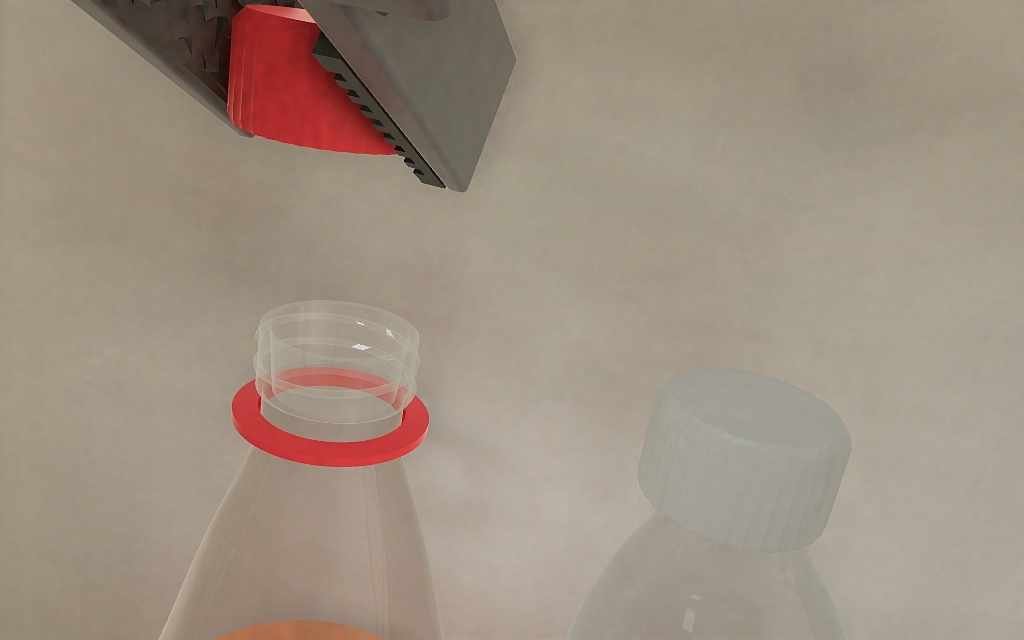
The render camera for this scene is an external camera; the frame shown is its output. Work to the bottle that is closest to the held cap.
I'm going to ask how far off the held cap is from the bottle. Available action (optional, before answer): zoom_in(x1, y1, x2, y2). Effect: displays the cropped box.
zoom_in(80, 0, 560, 480)
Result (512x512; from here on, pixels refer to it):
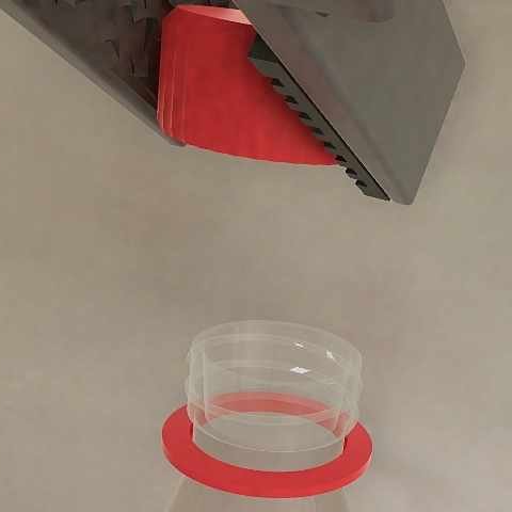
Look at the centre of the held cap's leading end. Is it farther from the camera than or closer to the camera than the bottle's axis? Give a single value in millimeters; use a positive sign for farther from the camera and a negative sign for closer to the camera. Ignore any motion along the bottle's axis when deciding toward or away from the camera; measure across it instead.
+4.3
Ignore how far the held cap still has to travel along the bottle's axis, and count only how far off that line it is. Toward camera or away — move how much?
4.3 mm toward the camera.
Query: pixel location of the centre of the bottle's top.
[278, 351]
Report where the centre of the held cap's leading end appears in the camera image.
[267, 140]
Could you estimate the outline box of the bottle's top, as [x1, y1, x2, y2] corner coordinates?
[192, 320, 362, 386]
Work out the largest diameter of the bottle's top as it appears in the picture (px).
172 px
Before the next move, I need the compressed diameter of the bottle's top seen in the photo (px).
65 px
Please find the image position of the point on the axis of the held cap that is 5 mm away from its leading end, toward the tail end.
[271, 105]
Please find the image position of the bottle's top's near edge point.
[276, 386]
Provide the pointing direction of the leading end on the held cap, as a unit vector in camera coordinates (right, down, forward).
[-0.16, 0.93, 0.34]
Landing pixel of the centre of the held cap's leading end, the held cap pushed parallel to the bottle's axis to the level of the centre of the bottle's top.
[249, 337]
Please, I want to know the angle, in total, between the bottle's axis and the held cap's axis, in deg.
0.7 degrees
